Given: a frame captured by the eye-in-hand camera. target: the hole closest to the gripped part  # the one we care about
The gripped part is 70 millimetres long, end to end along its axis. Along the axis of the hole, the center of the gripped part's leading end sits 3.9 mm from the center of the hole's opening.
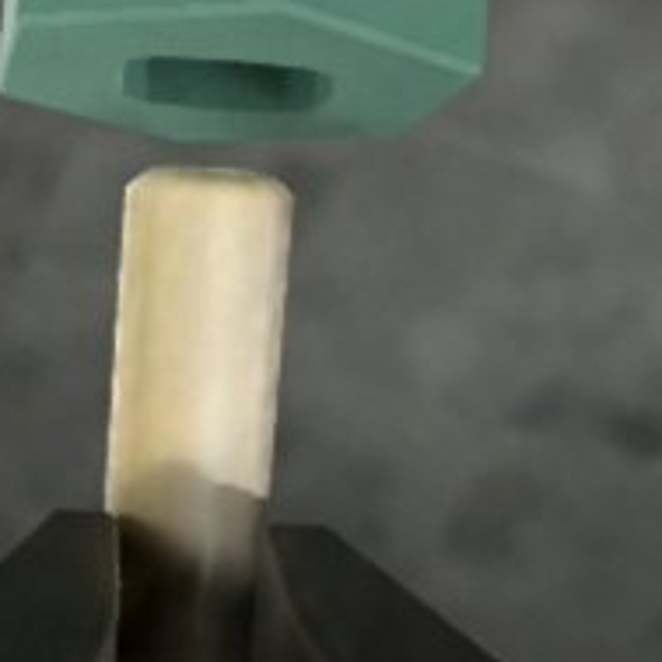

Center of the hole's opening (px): (224, 86)
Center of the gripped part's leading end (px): (211, 170)
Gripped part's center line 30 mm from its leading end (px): (178, 618)
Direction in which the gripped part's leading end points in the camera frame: [0.06, -0.99, -0.16]
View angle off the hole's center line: 75 degrees
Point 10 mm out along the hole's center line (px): (212, 248)
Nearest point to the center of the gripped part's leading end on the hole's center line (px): (220, 148)
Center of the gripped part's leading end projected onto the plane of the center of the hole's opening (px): (215, 112)
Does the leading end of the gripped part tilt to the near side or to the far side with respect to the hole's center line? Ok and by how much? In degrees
Near side, 16 degrees
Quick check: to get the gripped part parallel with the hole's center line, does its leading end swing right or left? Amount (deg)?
0 degrees
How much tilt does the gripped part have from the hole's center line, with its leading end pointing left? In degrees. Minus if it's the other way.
0
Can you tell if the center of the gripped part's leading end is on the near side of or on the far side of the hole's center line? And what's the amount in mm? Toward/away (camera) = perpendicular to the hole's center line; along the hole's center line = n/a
Far side, 6 mm
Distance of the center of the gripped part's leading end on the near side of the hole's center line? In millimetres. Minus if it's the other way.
-6
